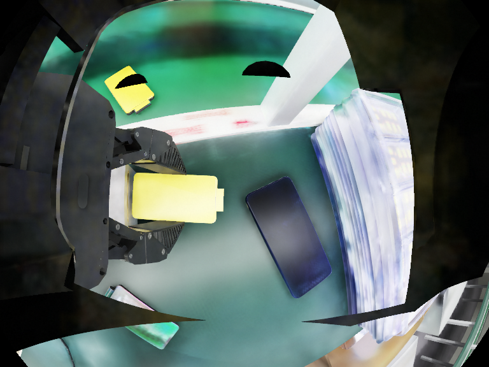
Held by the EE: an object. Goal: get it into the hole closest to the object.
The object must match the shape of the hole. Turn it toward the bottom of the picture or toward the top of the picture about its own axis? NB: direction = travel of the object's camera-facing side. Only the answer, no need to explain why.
up
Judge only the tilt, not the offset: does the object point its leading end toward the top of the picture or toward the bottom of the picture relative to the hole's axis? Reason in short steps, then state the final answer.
Leading end at [132, 195]
50 mm back along its center line: [174, 197]
If it were straight, that would be at [175, 193]
The difference has a component of 4.5 px toward the bottom of the picture
At about 0.93 px/mm, that's 4.5 / 0.93 = 4.8 mm
Its back end leans asin(4.8 / 50) = 6° that way, so its leading end points toward the top of the picture
Answer: up
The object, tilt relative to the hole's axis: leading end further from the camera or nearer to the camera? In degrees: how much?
6° further
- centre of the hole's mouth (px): [127, 195]
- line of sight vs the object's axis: 66°
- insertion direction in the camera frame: [-0.97, 0.05, -0.25]
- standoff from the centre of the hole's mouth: 5.0 mm
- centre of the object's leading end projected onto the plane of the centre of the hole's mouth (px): [128, 195]
